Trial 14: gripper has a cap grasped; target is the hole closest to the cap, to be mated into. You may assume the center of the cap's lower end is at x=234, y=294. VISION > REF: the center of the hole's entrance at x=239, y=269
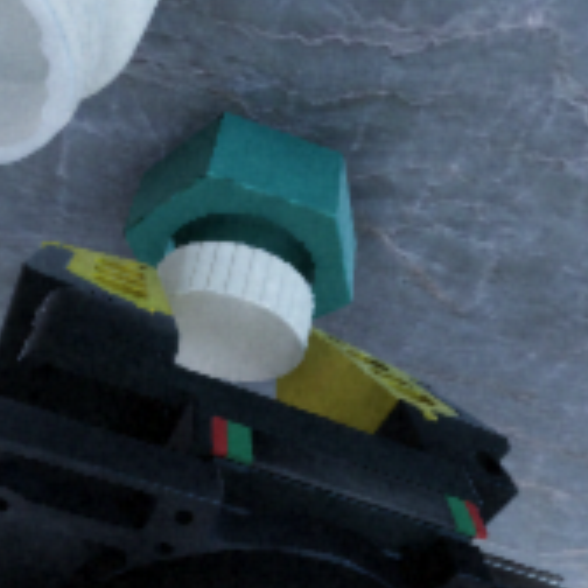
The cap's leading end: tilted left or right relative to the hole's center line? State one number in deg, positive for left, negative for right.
-2
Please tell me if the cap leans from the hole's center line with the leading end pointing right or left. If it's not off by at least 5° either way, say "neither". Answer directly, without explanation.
neither
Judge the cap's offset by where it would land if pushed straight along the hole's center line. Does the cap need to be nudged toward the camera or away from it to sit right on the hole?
Away from it
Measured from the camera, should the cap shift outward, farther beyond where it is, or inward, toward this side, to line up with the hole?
Outward
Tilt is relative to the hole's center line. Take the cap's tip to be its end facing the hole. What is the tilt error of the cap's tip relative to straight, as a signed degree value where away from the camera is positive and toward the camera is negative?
-5°
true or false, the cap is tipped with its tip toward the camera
true
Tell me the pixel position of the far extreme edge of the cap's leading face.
x=226, y=334
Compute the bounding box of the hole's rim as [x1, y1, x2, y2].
[166, 213, 314, 317]
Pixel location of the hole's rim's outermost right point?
x=313, y=284
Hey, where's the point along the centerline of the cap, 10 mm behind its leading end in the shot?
x=226, y=325
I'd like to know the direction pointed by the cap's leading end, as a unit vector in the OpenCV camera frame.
[0.18, -0.83, 0.53]
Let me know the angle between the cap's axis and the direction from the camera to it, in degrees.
55
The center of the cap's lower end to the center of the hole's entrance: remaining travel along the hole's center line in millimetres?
15.1 mm
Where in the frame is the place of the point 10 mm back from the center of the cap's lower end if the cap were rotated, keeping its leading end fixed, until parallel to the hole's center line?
x=228, y=323
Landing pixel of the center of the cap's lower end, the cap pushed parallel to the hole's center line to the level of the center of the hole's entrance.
x=242, y=252
